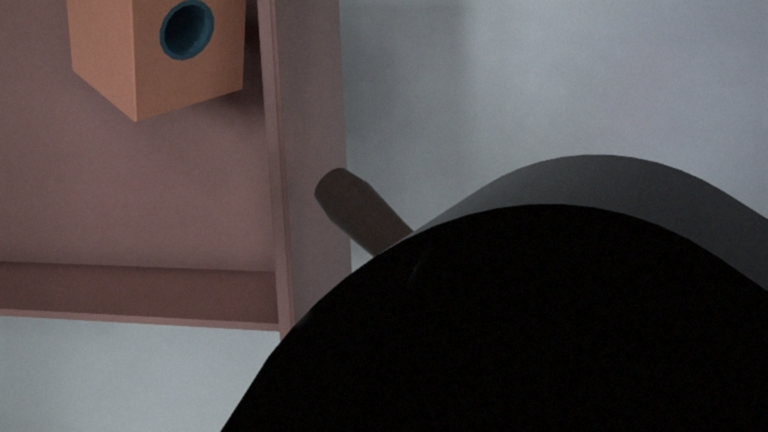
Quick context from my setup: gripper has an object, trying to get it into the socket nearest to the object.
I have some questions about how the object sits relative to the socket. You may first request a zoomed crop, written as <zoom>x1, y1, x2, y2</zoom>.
<zoom>120, 0, 470, 350</zoom>
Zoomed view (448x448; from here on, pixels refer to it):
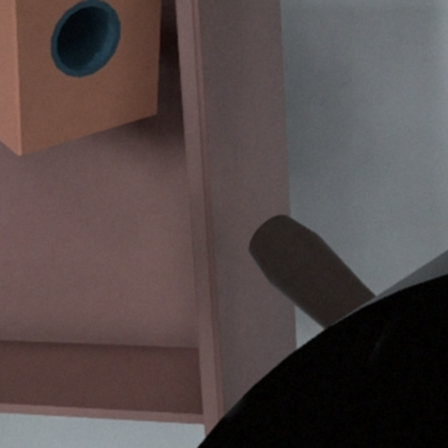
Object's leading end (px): [270, 237]
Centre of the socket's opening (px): [86, 38]
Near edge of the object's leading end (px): [256, 228]
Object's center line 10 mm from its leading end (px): [322, 286]
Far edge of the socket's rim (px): [107, 54]
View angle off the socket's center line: 41°
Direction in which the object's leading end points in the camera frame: [-0.64, -0.59, 0.50]
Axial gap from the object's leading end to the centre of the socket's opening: 42.1 mm
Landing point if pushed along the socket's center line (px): [75, 92]

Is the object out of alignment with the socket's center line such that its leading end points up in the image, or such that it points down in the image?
Up

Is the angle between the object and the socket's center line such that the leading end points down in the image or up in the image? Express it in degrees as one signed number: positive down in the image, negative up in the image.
-6

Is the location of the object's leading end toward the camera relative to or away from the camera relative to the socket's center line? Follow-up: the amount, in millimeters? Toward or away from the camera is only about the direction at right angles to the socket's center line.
4.1 mm away

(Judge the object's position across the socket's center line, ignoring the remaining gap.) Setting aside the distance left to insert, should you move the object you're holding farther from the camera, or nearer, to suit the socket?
Nearer

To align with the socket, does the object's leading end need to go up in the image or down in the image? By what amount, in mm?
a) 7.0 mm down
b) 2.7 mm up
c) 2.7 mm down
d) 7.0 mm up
d

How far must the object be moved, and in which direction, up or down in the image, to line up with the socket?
7.0 mm up
